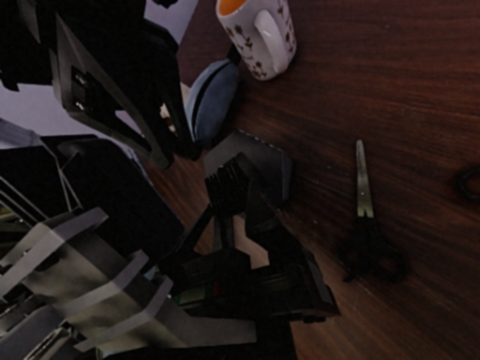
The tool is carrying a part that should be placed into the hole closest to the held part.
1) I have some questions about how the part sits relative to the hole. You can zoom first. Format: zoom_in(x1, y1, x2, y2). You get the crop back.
zoom_in(190, 130, 300, 240)
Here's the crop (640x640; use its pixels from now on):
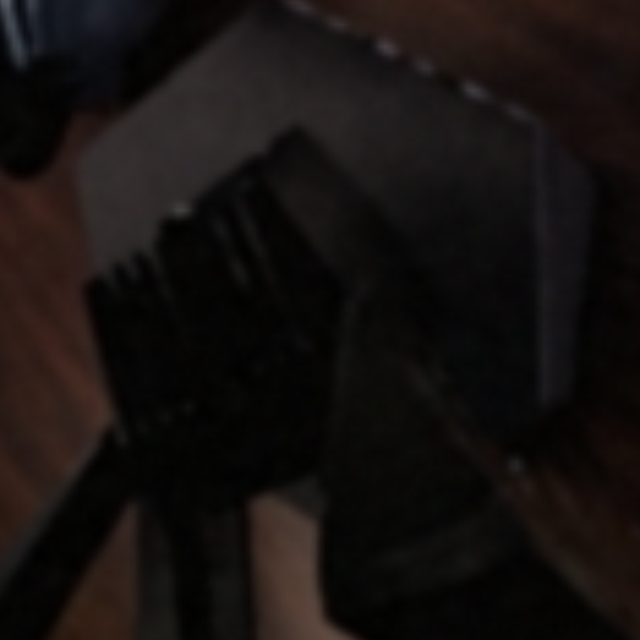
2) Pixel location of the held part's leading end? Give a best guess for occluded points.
(248, 347)
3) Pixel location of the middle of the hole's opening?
(293, 281)
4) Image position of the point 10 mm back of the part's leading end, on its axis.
(234, 368)
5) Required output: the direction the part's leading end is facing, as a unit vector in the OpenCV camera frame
[0.21, -0.31, 0.93]
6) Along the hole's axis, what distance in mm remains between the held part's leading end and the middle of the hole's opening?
Hard to tell at this size: about 33 to 53 mm. A closer look would help.
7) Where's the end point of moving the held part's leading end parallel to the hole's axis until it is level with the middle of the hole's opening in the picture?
(309, 293)
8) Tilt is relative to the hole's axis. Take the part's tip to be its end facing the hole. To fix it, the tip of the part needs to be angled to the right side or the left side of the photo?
It needs to be angled to the right side.
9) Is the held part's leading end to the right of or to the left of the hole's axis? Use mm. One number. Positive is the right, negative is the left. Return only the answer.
4.1
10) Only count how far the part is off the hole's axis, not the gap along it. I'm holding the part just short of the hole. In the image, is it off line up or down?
down
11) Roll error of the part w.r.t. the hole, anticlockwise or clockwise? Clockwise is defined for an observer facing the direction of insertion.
clockwise
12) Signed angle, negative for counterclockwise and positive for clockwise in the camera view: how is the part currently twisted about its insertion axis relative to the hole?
3°
